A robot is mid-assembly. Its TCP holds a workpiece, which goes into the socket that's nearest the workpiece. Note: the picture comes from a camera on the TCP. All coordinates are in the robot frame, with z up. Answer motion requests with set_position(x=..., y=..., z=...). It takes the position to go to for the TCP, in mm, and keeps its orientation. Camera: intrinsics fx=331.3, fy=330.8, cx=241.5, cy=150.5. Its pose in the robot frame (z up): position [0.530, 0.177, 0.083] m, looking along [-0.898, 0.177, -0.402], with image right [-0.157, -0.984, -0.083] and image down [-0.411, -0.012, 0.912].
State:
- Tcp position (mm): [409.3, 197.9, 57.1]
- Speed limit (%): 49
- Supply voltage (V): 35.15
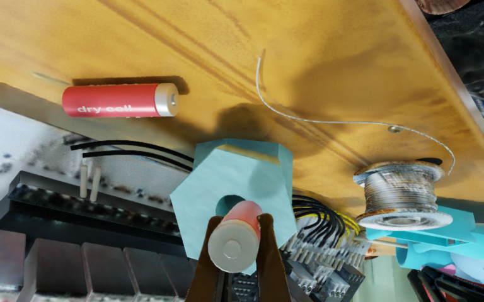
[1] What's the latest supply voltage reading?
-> 35.15 V
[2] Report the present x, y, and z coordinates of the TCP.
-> [409.3, 197.9, 57.1]
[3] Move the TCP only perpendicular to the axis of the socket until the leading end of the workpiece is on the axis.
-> set_position(x=410.1, y=204.7, z=57.0)
